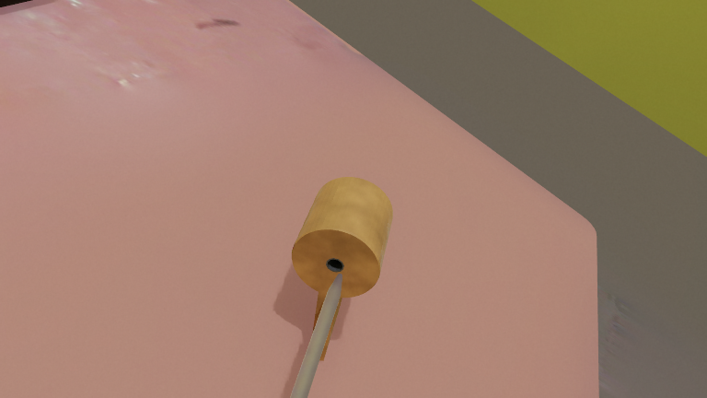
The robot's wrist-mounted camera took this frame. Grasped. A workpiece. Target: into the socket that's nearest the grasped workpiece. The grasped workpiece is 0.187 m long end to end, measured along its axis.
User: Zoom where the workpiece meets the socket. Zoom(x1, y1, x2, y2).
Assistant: zoom(250, 230, 380, 360)
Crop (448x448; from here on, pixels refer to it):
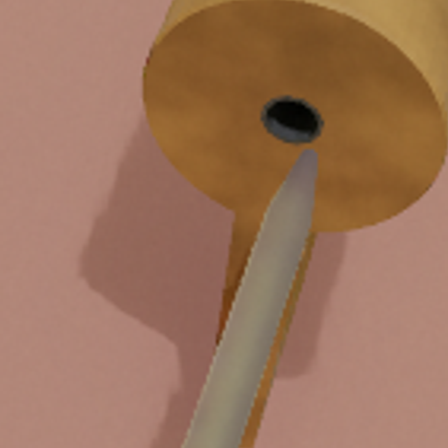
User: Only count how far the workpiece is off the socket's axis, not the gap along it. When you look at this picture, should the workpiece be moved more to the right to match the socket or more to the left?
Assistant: left
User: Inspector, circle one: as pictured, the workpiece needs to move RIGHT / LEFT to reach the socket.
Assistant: Left
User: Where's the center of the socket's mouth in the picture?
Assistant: (292, 120)
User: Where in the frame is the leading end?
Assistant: (310, 155)
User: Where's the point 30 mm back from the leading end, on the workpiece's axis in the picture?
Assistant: (219, 423)
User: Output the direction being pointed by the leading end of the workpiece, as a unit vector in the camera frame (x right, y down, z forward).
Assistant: [0.21, -0.58, 0.79]
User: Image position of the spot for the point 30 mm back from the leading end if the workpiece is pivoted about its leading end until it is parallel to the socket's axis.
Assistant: (225, 419)
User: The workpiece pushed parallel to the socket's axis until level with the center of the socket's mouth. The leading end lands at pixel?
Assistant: (318, 129)
